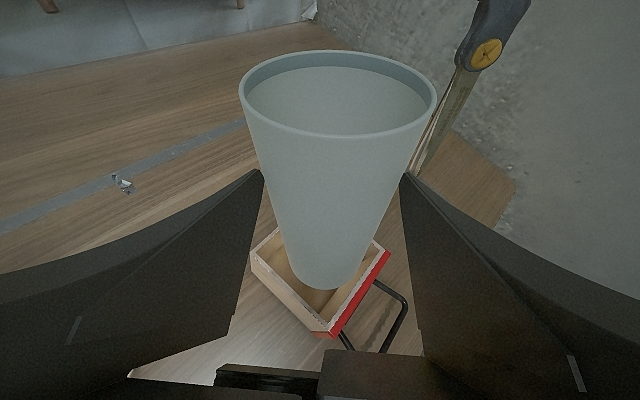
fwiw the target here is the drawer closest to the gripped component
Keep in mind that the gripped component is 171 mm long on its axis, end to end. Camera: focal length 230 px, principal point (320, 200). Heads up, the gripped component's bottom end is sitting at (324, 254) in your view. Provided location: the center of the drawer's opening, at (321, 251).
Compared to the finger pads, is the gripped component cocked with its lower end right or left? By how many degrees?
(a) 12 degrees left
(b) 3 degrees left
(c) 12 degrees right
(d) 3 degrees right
b
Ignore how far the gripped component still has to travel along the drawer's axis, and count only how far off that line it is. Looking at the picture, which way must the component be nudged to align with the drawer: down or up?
Up
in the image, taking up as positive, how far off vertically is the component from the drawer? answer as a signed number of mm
-10.6 mm
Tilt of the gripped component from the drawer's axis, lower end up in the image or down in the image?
down
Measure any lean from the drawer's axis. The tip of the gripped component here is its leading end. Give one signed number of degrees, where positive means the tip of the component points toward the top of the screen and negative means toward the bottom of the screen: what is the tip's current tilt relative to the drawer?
-11
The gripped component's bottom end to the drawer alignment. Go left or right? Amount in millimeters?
3.0 mm right
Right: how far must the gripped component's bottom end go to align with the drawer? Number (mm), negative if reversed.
3.0
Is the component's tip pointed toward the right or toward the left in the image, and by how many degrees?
Toward the right, 12°
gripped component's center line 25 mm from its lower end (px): (325, 242)
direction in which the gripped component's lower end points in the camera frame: [-0.02, 0.65, 0.76]
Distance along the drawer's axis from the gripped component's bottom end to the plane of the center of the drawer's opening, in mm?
Can't tell exactly at this size: roughly 3 to 31 mm. A closer look would help.
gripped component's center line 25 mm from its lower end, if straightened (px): (331, 247)
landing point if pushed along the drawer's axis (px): (319, 260)
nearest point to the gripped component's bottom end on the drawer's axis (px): (327, 245)
